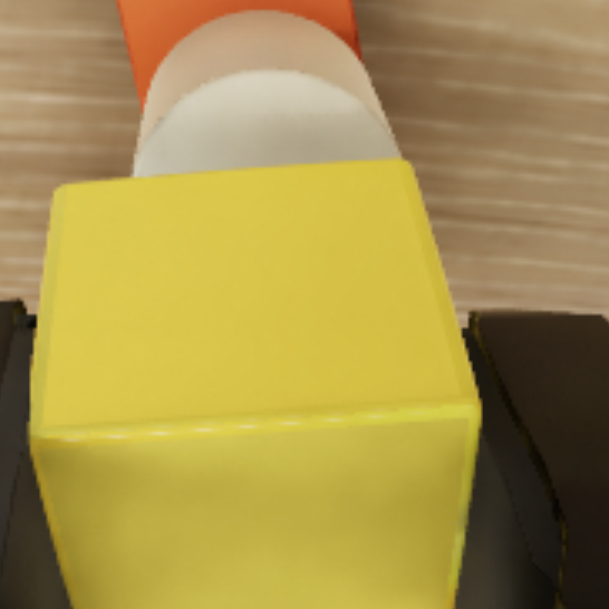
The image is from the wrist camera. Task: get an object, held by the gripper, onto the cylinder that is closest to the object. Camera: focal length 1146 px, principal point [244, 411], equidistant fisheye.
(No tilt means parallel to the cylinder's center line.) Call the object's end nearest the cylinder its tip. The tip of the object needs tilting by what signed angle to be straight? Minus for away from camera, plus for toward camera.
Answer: -13°

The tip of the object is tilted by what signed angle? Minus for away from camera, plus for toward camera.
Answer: +13°

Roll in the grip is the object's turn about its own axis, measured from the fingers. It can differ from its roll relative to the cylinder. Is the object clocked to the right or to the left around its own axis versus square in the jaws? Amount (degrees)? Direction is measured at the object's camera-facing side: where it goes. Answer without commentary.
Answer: 1° left

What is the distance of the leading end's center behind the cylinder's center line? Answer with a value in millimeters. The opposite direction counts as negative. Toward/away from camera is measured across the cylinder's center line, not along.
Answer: +1

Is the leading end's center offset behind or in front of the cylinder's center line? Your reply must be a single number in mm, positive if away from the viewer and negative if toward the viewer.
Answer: +1
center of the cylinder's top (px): [268, 206]
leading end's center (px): [242, 303]
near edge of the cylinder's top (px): [261, 69]
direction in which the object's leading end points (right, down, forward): [-0.05, -0.71, 0.71]
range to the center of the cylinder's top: 12.1 cm
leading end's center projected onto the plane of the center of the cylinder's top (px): [240, 212]
